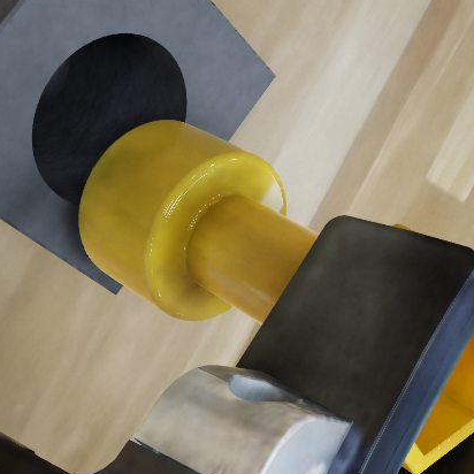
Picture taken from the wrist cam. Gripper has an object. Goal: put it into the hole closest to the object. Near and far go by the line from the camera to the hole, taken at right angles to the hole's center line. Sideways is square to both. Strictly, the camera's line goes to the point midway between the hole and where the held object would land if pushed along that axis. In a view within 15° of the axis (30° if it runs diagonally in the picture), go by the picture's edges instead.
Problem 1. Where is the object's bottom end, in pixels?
(148, 198)
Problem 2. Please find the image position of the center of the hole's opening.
(114, 122)
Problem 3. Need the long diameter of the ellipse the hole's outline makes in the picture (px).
183
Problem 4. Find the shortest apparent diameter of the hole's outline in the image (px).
144
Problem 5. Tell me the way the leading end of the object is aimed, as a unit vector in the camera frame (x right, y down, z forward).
[-0.67, -0.33, 0.66]
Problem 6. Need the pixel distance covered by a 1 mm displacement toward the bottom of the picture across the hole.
6.0
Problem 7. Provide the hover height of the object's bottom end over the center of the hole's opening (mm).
3.8
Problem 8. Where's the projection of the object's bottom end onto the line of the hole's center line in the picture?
(126, 129)
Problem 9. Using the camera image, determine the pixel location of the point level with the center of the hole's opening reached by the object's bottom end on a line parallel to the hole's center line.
(135, 190)
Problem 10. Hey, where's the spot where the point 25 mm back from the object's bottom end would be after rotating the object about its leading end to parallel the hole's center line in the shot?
(241, 256)
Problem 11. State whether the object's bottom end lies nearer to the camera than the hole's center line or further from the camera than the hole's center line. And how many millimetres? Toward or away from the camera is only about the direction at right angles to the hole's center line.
11.9 mm further
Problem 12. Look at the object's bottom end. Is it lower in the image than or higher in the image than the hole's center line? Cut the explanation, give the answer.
lower
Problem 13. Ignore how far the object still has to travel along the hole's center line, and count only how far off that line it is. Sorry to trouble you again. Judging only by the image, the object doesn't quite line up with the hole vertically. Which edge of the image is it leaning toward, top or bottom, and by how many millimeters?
Bottom, 8.1 mm
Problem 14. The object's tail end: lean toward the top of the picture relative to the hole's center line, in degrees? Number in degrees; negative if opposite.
1.5
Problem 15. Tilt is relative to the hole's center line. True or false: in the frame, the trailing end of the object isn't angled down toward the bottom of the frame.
True
